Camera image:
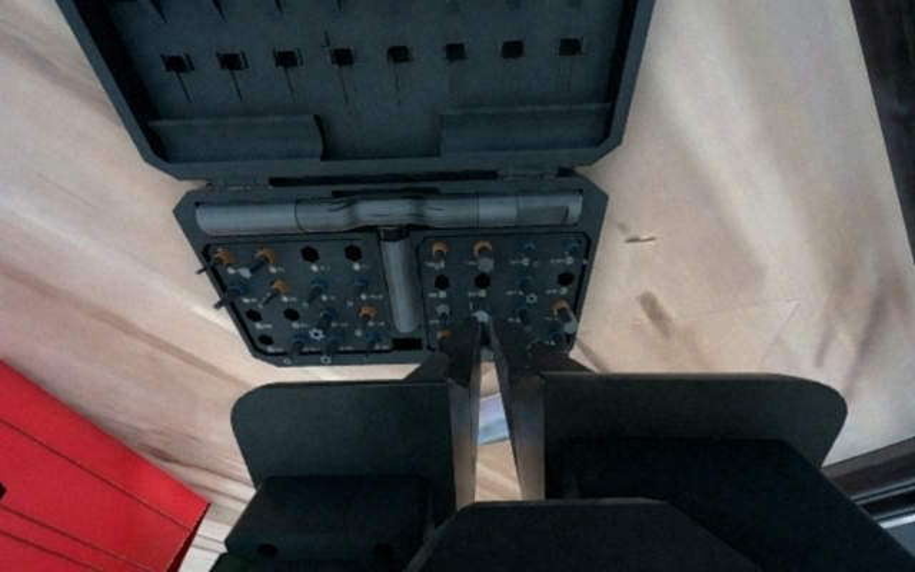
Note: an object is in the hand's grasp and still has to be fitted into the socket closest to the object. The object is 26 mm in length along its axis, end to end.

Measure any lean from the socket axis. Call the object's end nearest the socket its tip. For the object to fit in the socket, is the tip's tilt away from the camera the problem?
No

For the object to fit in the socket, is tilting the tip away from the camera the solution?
Yes

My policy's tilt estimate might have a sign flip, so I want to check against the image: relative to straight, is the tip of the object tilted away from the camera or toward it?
The tip is tilted toward the camera.

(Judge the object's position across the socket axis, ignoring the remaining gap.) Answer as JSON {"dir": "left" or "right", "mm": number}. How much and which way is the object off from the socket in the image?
{"dir": "left", "mm": 3}

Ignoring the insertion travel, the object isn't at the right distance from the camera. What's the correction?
Bring it closer to the camera.

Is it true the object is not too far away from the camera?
No

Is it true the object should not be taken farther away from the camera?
Yes
